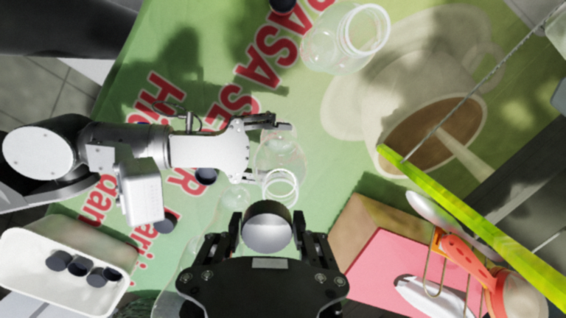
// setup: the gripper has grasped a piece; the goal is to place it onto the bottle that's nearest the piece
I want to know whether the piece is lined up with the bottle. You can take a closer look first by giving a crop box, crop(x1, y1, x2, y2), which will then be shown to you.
crop(220, 150, 320, 250)
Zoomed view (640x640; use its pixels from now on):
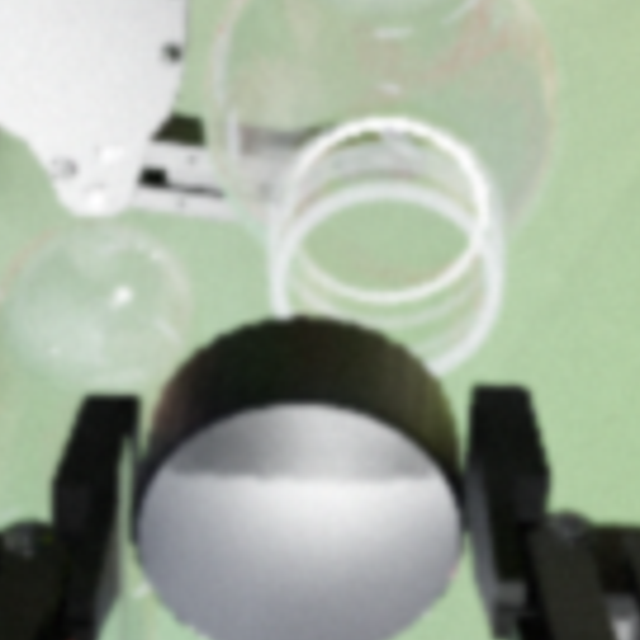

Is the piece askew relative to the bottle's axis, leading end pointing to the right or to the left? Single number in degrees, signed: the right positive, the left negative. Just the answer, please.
0

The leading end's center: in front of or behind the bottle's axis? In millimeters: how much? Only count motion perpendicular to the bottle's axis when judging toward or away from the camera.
10 mm behind

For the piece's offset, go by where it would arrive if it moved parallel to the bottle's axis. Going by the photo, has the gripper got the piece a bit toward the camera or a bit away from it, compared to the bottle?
A bit away from the camera, 10 mm.

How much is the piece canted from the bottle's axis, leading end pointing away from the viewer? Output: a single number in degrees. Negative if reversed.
-1

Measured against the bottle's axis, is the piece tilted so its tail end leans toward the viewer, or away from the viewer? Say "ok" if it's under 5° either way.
ok

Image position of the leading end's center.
[304, 448]

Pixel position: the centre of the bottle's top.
[387, 291]

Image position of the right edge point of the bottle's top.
[504, 293]

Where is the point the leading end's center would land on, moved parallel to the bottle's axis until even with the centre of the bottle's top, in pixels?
[310, 348]

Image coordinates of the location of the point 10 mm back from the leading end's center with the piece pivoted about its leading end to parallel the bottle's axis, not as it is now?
[301, 496]
